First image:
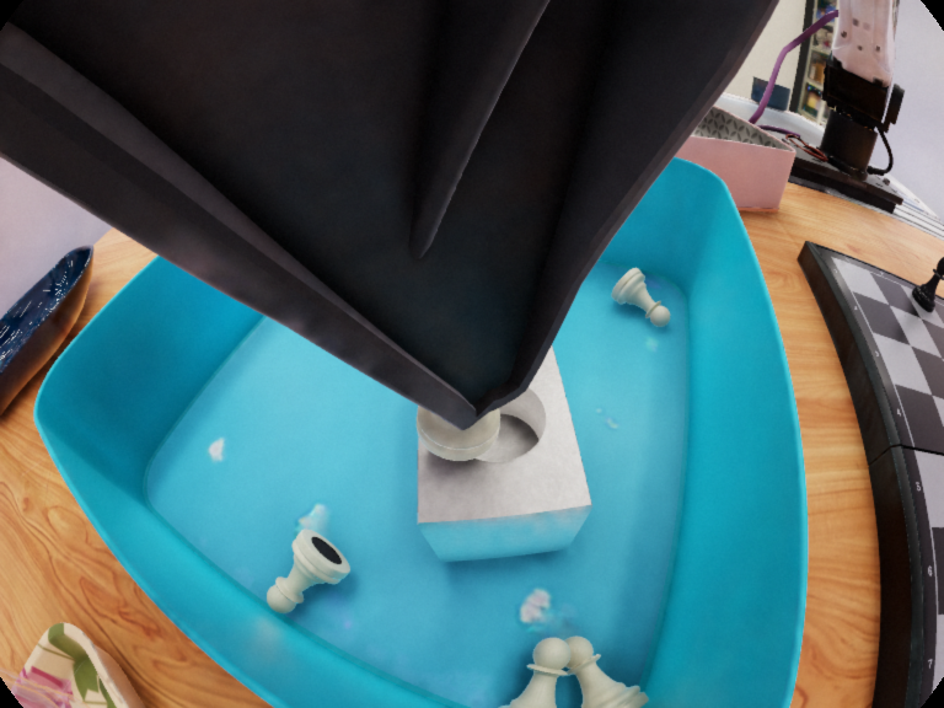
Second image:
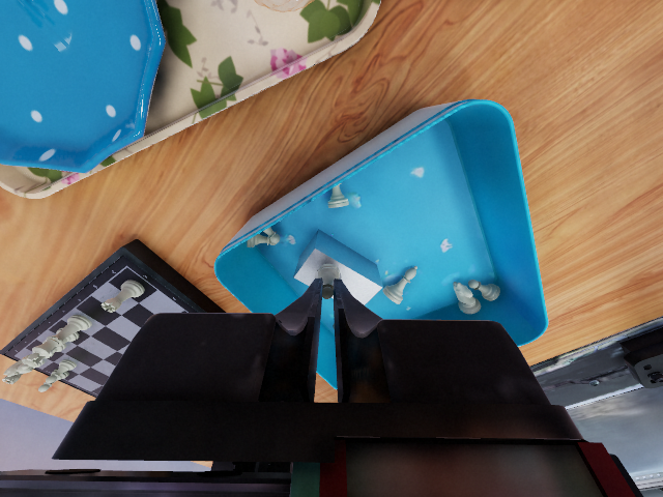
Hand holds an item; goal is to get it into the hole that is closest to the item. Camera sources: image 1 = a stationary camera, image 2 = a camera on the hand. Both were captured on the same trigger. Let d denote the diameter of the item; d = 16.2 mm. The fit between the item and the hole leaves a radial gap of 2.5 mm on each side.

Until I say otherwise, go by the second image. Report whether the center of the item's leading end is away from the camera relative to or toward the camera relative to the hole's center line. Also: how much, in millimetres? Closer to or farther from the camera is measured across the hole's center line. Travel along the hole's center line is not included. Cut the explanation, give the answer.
toward, 9.0 mm

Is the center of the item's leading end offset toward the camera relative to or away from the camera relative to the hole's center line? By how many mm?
toward, 9.0 mm

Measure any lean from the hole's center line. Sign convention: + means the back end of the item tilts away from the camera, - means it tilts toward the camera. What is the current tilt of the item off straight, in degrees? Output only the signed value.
+11

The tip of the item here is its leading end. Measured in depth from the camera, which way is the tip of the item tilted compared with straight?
Toward the camera

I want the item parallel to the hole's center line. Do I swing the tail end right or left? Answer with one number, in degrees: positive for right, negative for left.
0

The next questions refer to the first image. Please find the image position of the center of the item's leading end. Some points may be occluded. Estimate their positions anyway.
(457, 426)

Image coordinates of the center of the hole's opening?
(496, 417)

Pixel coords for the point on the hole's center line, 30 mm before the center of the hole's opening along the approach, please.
(492, 311)

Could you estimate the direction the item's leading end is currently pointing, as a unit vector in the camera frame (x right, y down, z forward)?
[-0.09, 0.73, 0.67]

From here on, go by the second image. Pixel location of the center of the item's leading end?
(329, 271)

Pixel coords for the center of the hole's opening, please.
(327, 277)

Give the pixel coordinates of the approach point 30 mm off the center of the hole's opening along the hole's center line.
(325, 304)

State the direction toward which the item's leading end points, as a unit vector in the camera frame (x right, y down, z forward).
[0.05, -0.64, 0.77]

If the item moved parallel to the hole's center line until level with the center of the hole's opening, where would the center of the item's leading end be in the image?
(329, 268)

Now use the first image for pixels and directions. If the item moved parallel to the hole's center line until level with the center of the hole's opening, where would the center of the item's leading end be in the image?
(459, 437)

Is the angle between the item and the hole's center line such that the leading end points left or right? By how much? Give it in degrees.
left, 9°

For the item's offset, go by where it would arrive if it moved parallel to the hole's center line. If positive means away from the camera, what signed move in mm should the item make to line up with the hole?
+4.0 mm

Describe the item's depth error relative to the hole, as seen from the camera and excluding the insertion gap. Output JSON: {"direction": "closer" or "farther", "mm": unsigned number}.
{"direction": "closer", "mm": 4.0}
